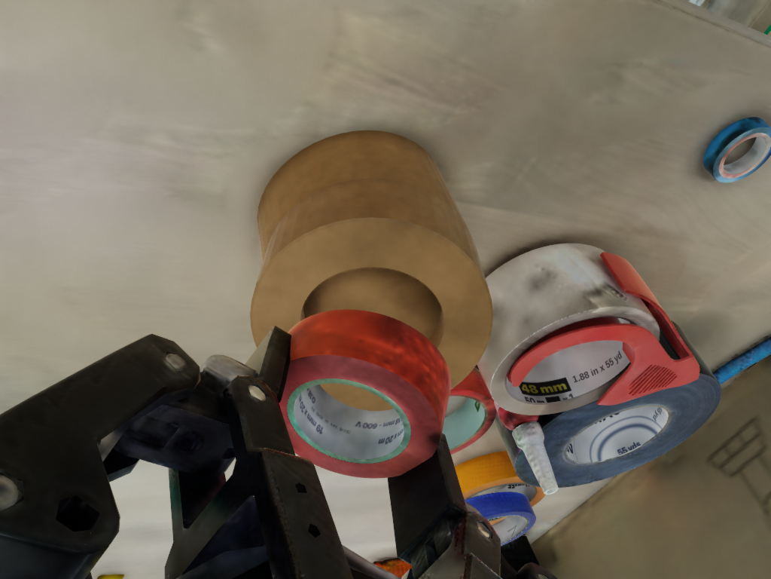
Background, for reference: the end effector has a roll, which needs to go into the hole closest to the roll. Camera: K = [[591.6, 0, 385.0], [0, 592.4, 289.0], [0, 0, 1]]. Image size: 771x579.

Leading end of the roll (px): (364,374)
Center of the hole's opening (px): (372,327)
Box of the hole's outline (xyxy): [300, 267, 444, 381]
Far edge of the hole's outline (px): (371,381)
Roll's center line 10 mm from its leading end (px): (356,398)
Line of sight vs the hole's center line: 37°
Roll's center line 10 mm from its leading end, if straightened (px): (363,397)
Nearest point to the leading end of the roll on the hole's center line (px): (372,403)
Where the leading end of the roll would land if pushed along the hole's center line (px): (365,300)
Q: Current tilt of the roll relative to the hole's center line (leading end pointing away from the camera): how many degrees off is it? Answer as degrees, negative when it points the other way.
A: -5
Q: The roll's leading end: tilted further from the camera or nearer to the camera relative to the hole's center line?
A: Nearer
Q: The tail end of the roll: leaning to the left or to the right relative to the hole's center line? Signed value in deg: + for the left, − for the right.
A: 12
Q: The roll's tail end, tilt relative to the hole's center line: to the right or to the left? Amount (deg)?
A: 12° left
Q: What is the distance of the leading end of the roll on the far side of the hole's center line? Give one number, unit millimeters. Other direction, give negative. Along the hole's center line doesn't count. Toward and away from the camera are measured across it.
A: -12.2
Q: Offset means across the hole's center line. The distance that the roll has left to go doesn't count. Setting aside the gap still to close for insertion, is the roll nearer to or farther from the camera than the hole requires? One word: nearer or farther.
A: nearer
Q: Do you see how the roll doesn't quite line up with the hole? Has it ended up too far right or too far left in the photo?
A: It's ended up too far left.
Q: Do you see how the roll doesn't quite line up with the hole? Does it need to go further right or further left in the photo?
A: It needs to go further right.
